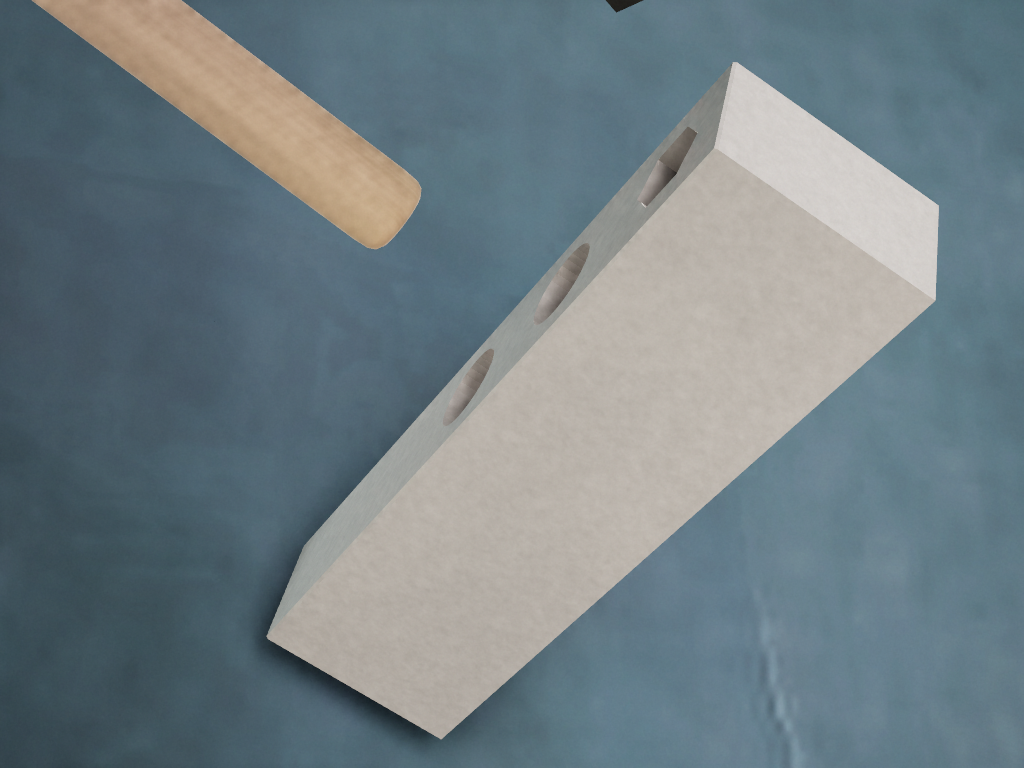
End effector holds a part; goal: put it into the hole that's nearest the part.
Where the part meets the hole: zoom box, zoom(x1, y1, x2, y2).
zoom(20, 0, 590, 570)
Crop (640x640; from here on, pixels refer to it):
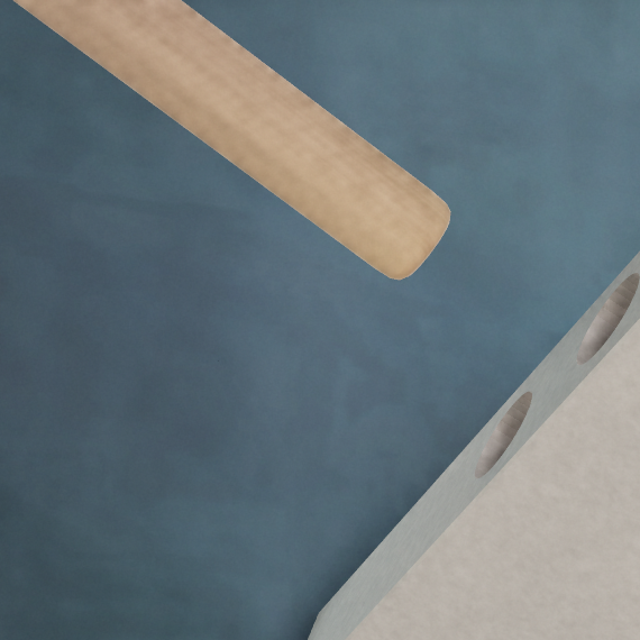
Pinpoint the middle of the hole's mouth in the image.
[607, 318]
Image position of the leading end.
[428, 248]
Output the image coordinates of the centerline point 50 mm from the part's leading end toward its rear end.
[158, 46]
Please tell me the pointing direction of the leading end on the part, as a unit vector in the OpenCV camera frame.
[0.78, 0.57, 0.25]
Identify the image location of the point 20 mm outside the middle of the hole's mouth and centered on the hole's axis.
[502, 249]
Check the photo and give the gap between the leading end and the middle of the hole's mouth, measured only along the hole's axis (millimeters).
30 mm
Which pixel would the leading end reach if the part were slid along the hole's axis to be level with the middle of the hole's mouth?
[586, 351]
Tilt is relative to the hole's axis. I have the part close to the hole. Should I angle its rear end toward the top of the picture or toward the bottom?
Bottom
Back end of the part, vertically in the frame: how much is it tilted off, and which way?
4°, up
